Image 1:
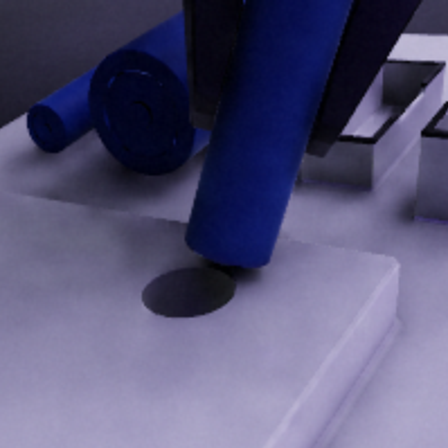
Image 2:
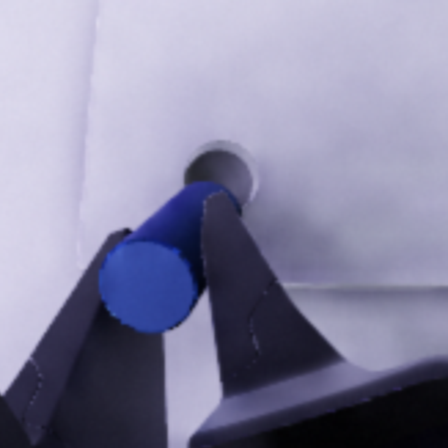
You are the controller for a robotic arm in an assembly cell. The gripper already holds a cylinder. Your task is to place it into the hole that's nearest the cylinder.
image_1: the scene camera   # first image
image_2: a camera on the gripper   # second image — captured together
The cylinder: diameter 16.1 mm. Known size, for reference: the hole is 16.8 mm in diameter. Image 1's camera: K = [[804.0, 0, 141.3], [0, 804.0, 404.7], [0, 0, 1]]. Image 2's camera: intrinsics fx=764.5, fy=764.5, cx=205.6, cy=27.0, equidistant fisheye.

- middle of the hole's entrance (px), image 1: [188, 290]
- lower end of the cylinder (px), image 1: [226, 251]
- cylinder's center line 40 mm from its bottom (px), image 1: [294, 13]
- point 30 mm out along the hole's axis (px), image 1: [168, 127]
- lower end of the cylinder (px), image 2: [206, 216]
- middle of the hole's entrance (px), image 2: [221, 177]
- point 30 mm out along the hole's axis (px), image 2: [232, 159]
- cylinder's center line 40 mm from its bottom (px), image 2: [161, 270]
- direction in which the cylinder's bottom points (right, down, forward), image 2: [0.19, 0.01, 0.98]
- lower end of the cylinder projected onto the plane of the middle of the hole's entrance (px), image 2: [205, 217]
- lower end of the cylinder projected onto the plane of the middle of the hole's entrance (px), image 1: [228, 268]
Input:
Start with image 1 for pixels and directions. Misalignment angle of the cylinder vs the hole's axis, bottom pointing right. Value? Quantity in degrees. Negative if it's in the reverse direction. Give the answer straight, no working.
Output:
-19.8
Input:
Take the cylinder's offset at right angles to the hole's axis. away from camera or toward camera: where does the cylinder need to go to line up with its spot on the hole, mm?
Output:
toward camera, 6.2 mm
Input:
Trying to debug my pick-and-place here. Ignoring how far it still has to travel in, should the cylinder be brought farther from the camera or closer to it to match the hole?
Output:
Closer
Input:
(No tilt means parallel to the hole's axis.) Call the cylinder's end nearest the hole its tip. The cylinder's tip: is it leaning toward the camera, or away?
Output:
toward
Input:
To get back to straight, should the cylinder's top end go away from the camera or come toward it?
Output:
Toward
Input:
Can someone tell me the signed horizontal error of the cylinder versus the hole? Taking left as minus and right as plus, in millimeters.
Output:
+7.6 mm
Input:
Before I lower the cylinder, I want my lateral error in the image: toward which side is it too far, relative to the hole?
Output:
The right.
